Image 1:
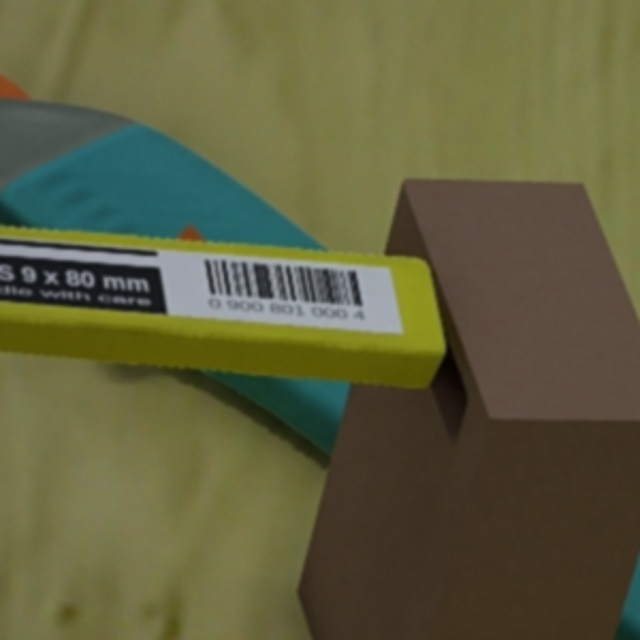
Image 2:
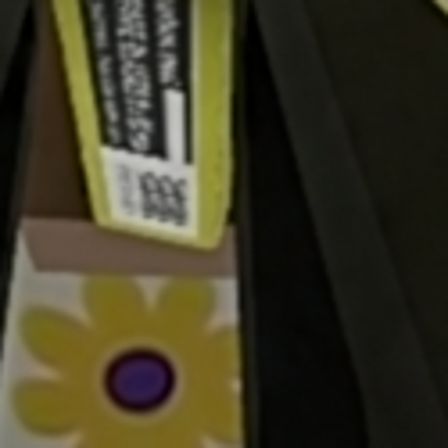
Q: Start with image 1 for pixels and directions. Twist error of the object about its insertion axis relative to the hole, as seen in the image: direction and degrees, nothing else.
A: clockwise 11°

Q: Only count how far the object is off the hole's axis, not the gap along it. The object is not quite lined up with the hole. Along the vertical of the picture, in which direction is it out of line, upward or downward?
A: Upward

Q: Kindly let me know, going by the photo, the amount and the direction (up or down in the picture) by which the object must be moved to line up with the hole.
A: Down, 7.5 mm

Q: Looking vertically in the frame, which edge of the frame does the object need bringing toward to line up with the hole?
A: The bottom edge

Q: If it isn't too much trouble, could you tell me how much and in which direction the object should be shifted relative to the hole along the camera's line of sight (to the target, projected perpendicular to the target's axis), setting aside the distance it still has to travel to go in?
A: 2.7 mm away from the camera

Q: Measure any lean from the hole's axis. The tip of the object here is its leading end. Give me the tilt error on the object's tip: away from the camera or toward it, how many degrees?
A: Away from the camera, 2°

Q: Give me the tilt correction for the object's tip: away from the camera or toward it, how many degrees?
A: Toward the camera, 2°

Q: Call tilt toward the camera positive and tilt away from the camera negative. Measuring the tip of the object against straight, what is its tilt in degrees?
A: -2°

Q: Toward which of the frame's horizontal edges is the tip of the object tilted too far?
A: Toward the bottom edge
